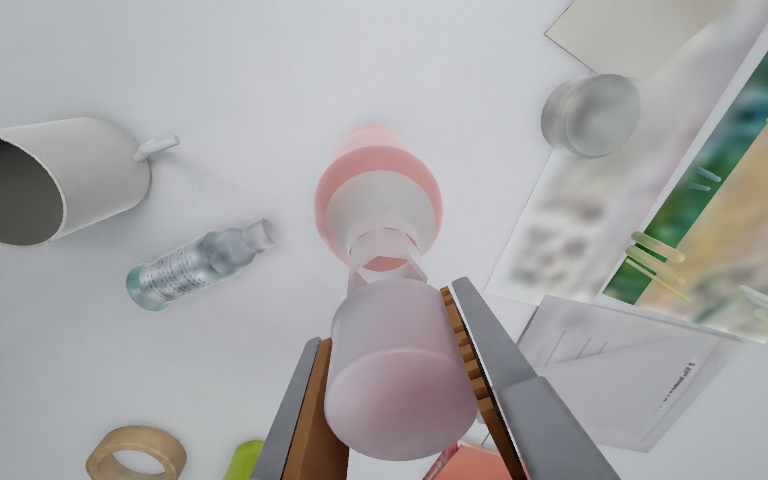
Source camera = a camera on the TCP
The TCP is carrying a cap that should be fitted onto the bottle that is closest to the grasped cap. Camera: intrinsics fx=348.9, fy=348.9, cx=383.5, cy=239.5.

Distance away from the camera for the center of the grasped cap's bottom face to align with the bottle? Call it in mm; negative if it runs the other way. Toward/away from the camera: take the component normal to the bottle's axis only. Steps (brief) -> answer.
Leading end at (395, 334), bottle at (387, 288)
Gap along the axis ≈ 19.0 mm
Pushed straight on, it lands at (390, 293)
Its miss has a component of 5.4 px further from the camera
Scale that way ≈ 2.93 px/mm
Offset = 5.4 / 2.93 = 1.8 mm
Answer: -1.8
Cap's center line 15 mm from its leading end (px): (400, 381)
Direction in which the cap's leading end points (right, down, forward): [-0.03, -0.40, 0.92]
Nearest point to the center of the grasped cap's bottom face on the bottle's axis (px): (391, 328)
